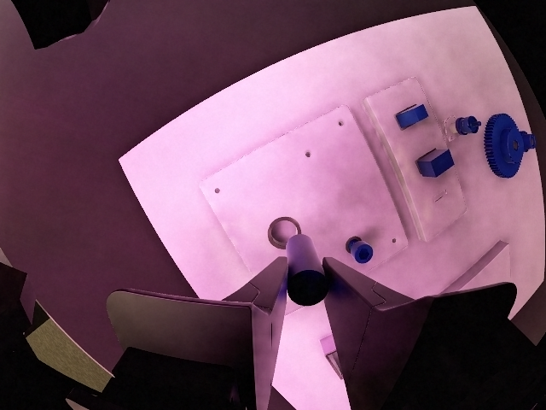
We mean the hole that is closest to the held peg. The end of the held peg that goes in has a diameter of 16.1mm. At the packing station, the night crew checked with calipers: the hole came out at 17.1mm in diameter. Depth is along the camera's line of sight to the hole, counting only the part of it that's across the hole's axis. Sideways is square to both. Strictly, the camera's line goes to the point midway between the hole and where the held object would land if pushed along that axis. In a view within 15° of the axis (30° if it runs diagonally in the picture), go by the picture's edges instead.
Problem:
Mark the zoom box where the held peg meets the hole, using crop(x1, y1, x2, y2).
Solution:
crop(270, 200, 370, 300)
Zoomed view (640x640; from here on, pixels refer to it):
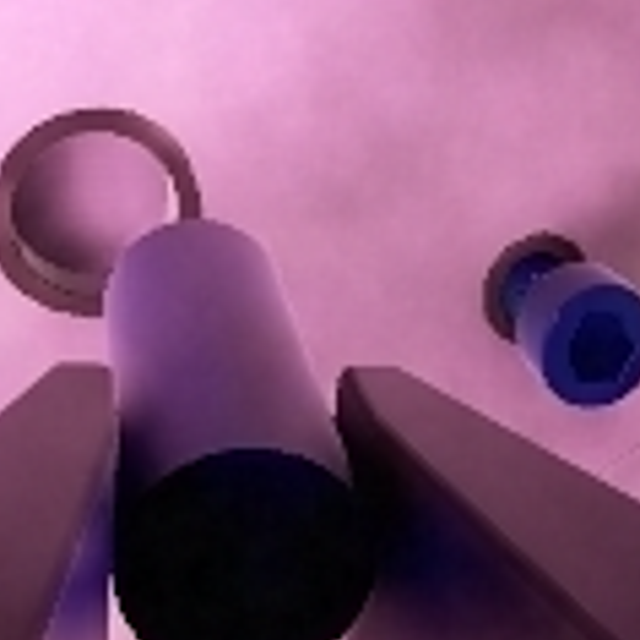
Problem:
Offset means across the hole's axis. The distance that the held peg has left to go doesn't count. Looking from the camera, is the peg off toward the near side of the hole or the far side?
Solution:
Far side
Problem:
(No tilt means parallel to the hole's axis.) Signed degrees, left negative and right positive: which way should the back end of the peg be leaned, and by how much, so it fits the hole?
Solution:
+4°
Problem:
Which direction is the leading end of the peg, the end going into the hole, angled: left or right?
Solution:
right
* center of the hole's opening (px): x=94, y=215
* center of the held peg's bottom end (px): x=193, y=303
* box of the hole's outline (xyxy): [11, 133, 177, 295]
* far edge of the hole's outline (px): x=124, y=290
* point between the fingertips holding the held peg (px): x=201, y=437
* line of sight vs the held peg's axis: 20 degrees
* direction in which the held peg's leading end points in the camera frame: [0.04, -0.16, 0.99]
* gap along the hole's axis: 21.2 mm
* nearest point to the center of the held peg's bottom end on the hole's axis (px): x=114, y=278
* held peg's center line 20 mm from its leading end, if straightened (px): x=230, y=384
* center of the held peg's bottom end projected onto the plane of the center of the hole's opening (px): x=164, y=238
